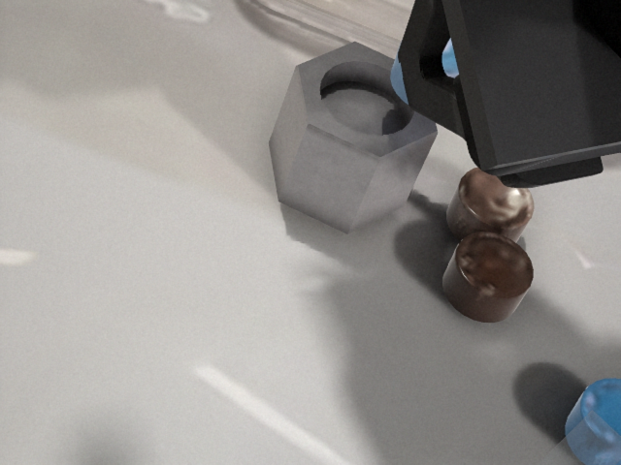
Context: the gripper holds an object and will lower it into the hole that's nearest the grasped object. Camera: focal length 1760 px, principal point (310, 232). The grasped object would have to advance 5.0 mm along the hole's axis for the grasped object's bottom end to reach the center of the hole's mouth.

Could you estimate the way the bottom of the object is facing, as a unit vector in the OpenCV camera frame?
[-0.23, 0.61, 0.76]
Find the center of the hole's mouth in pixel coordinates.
(367, 97)
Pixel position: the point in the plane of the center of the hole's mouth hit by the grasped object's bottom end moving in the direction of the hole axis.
(422, 100)
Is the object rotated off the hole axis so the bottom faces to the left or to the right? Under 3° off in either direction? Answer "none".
none
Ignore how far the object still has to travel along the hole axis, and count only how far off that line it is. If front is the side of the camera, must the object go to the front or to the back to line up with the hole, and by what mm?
To the front, 6.6 mm.
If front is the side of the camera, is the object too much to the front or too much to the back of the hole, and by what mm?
Too much to the back, 6.6 mm.
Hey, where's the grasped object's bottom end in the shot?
(428, 85)
